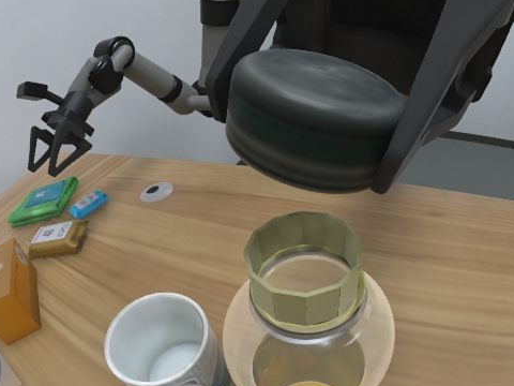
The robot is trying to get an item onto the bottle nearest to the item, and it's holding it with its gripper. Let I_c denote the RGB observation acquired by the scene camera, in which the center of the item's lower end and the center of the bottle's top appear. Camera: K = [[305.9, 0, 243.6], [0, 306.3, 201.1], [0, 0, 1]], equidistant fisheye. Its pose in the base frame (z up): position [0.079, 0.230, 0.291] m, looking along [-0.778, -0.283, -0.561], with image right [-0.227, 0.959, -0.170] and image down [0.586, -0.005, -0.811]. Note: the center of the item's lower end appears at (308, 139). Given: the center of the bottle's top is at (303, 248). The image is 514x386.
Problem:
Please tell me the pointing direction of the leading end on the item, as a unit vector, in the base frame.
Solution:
[-0.08, -0.30, -0.95]

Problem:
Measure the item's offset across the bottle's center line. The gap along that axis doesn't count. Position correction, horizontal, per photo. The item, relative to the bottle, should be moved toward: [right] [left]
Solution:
Left

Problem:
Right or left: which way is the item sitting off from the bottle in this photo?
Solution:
right

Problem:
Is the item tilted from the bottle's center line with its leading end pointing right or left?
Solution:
Left

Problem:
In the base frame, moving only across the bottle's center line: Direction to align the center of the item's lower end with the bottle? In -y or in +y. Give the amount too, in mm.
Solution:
3 mm -y

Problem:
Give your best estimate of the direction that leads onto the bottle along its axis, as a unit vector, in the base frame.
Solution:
[0.00, 0.00, -1.00]

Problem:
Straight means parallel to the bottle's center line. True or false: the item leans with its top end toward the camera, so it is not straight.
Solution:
True

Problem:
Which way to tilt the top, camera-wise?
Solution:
Away from the camera.

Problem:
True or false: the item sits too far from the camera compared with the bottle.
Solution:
True

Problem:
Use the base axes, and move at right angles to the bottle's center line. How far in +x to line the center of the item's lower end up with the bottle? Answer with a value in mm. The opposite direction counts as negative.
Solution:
6

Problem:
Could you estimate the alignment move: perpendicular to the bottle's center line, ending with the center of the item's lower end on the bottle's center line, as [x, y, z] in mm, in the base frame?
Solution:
[6.0, -2.8, 0.0]

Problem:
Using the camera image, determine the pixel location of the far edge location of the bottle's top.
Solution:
(302, 211)

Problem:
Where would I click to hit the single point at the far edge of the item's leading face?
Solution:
(306, 105)

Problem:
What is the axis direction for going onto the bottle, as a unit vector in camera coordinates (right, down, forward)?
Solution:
[0.17, 0.81, 0.56]

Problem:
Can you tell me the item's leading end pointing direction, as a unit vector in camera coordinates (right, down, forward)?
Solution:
[-0.11, 0.72, 0.68]

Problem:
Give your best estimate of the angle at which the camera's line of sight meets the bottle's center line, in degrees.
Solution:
46

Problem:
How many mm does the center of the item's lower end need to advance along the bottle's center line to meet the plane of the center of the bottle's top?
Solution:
32 mm

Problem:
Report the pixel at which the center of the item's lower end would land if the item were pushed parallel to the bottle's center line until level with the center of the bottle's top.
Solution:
(314, 234)

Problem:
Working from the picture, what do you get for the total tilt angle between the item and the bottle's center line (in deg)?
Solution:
18

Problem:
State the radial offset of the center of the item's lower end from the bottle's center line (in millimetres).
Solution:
7
